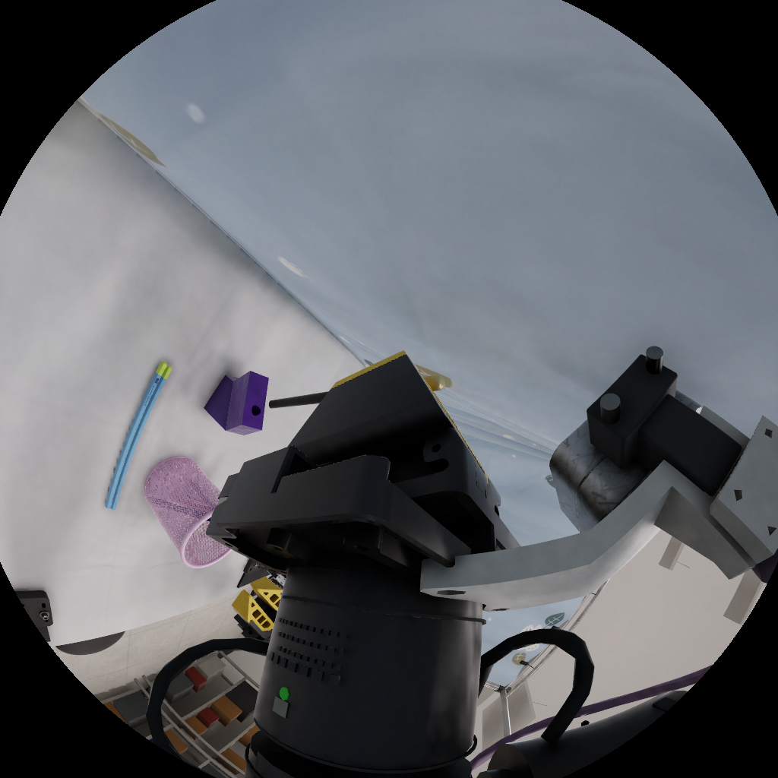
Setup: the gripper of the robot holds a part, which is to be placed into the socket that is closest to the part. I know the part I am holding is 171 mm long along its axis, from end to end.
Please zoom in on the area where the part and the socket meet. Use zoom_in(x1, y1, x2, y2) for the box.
zoom_in(230, 360, 330, 460)
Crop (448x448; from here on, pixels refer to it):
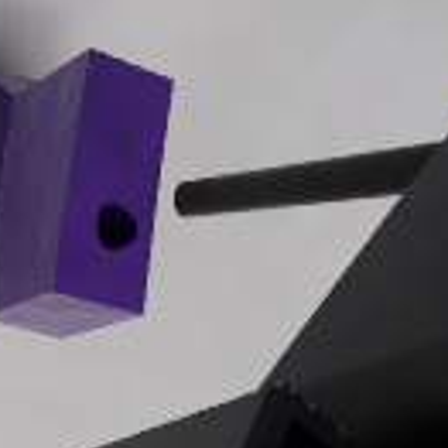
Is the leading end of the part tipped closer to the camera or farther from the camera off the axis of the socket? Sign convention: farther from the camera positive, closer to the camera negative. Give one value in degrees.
10
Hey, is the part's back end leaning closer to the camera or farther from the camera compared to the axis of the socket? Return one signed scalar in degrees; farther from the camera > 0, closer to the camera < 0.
-10
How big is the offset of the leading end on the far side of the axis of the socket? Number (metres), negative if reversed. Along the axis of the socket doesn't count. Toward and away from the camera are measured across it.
0.0043
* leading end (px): [188, 199]
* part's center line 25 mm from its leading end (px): [246, 192]
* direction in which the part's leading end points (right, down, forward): [-0.74, 0.10, 0.67]
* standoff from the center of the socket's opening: 0.0229 m
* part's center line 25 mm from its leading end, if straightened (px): [260, 171]
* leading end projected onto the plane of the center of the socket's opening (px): [133, 222]
